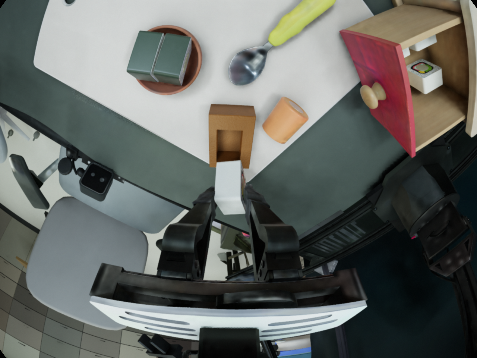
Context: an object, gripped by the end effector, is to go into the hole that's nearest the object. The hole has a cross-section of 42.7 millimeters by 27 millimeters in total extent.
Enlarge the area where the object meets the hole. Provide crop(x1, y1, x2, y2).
crop(190, 100, 310, 220)
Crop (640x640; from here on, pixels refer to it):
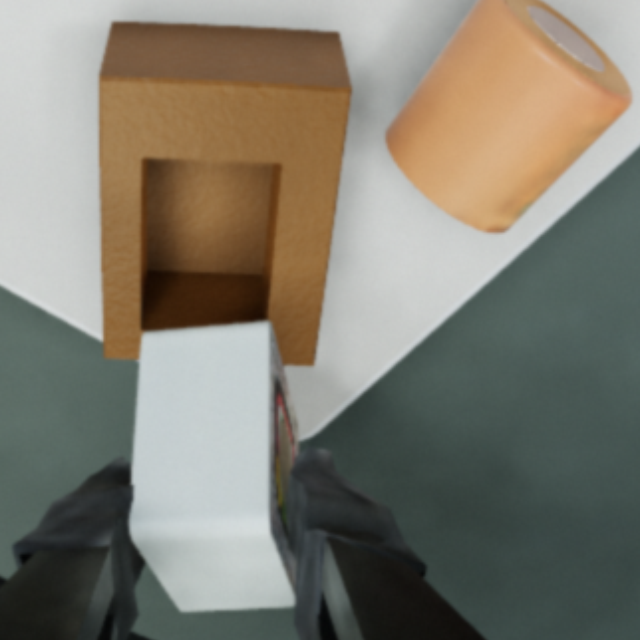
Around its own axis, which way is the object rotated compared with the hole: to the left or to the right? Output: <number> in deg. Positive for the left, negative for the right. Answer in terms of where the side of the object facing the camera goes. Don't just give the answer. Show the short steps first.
Across its leading end, its midline runs from [167, 382] to [285, 373]
Matched to the hole, that would run from [165, 375] to [285, 380]
So it's rolled about 13° to the left
Final answer: 13
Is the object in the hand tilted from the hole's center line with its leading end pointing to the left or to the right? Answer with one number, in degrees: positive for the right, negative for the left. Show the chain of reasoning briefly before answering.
Leading end at [225, 377]
30 mm back along its center line: [222, 535]
If it were straight, that would be at [226, 505]
The difference has a component of 3.4 px to the left
At about 6.27 px/mm, that's 3.4 / 6.27 = 0.5 mm
Its back end leans asin(0.5 / 30) = 1° that way, so its leading end points to the right
Final answer: 1
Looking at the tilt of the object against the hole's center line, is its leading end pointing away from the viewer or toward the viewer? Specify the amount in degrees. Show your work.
If it were straight, the object would be seen about 41° from end-on
It's seen about 58° from end-on
Its back end leans 58 - 41 = 17° away from the viewer, so its leading end points toward the viewer
Final answer: Toward, 17°
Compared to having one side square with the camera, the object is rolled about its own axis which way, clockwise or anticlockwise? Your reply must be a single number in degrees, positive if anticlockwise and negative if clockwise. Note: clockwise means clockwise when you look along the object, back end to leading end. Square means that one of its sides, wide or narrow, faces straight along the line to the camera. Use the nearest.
11
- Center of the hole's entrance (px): [207, 251]
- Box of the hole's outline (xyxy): [140, 157, 282, 335]
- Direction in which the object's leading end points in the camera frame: [0.01, -0.87, 0.49]
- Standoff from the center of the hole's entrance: 37.9 mm
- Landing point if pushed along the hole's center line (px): [225, 254]
